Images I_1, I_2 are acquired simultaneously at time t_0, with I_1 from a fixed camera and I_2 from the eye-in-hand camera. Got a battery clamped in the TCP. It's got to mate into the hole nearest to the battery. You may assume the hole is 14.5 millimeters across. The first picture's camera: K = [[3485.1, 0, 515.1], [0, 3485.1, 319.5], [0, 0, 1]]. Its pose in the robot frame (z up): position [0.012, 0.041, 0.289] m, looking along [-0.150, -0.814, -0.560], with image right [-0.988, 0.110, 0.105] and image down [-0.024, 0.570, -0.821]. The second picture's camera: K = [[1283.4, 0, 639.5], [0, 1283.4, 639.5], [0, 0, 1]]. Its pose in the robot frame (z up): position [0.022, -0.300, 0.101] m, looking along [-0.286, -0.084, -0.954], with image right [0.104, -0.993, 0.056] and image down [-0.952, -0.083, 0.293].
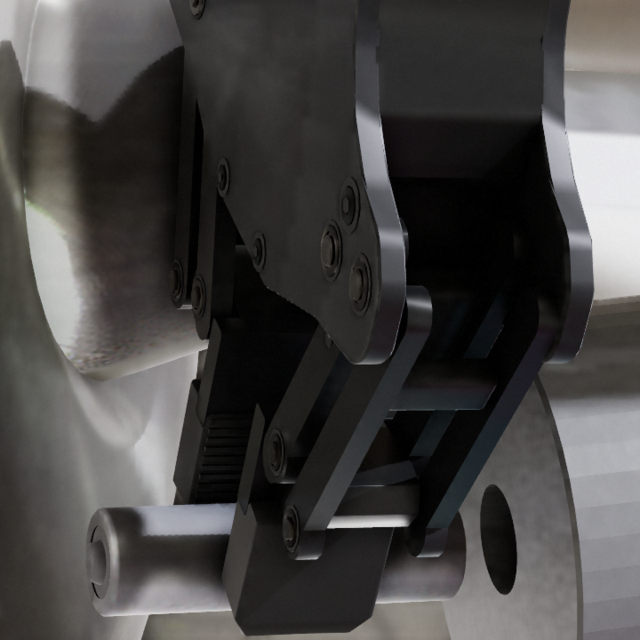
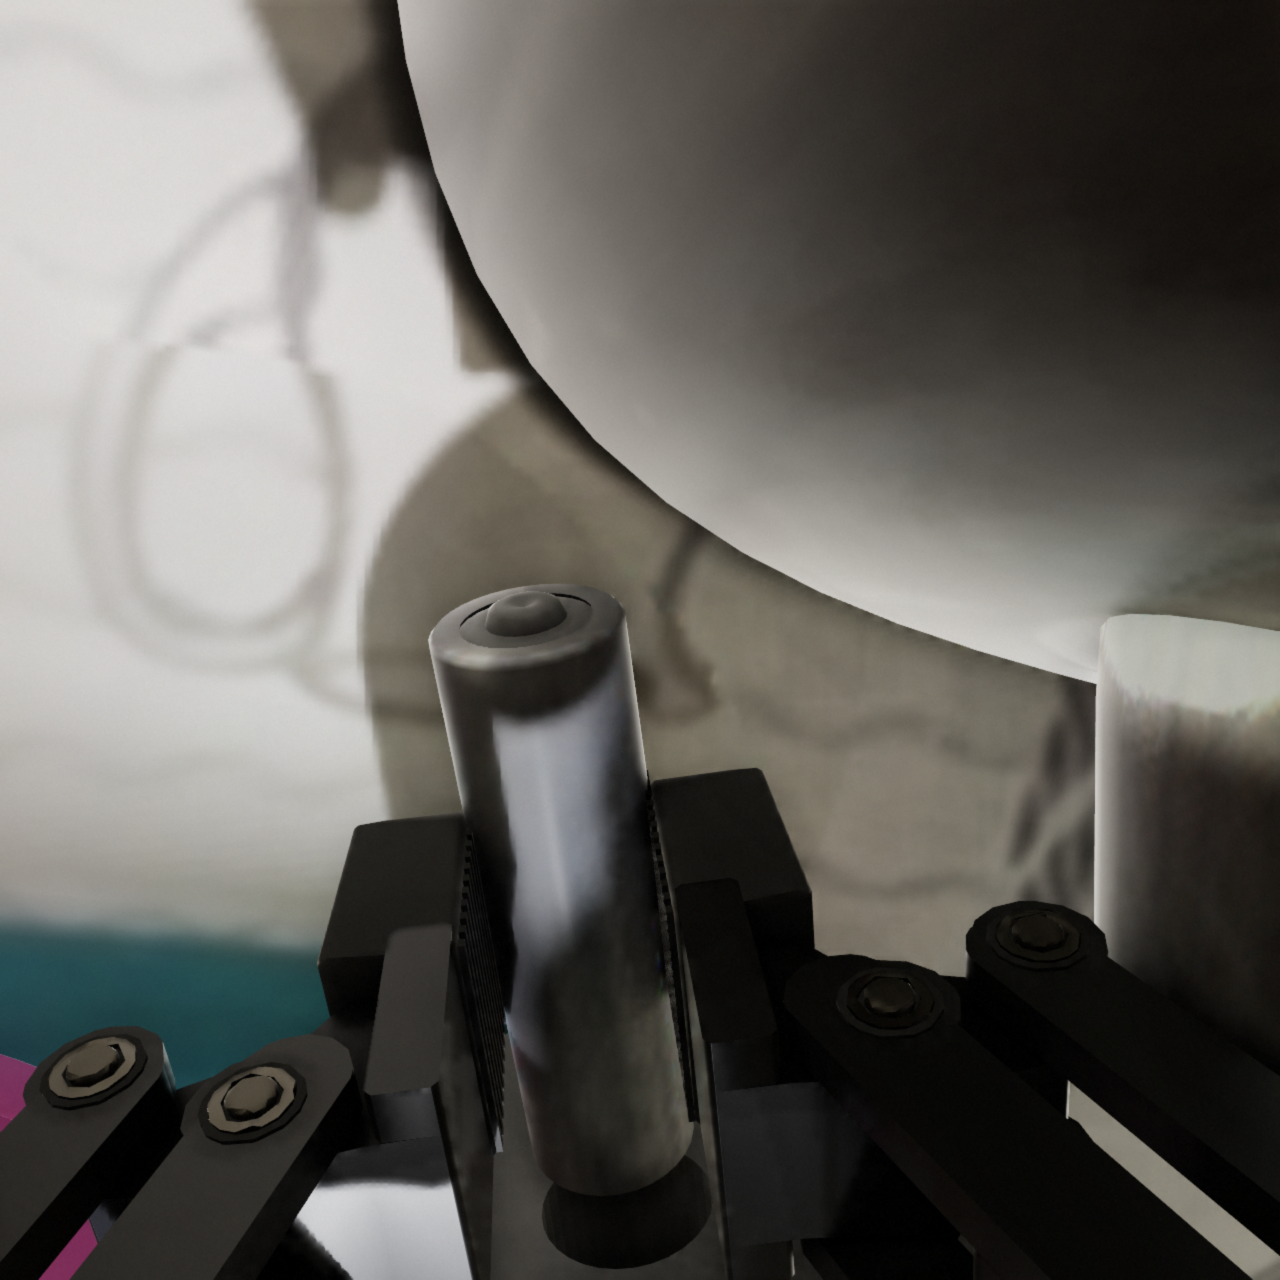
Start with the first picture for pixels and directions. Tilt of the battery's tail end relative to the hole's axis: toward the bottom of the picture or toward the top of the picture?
Up
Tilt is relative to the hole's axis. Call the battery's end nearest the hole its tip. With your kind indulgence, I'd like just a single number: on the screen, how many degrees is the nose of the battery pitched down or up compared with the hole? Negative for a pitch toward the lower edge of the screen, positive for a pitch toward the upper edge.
-4.5°
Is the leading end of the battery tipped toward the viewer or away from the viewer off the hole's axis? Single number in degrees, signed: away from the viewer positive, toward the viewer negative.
4.9
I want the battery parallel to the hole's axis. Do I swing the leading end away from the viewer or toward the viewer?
Toward
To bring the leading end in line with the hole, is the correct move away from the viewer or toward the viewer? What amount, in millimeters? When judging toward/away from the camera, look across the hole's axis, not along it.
Away, 0.3 mm
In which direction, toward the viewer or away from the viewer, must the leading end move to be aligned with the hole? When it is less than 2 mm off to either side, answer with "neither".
neither
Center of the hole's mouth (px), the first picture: (498, 539)
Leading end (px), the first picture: (448, 547)
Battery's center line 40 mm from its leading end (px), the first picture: (151, 560)
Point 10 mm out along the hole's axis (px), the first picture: (425, 548)
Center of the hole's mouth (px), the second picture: (627, 1202)
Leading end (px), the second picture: (613, 1134)
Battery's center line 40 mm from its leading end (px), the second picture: (540, 706)
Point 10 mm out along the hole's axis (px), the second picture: (613, 1103)
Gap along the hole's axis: 6.9 mm
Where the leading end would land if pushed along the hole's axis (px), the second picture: (623, 1203)
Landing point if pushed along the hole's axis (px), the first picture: (499, 541)
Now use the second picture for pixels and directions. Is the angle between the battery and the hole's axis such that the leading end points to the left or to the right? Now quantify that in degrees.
Right, 1.2°
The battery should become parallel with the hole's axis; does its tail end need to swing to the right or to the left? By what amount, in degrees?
Right, 1.2°
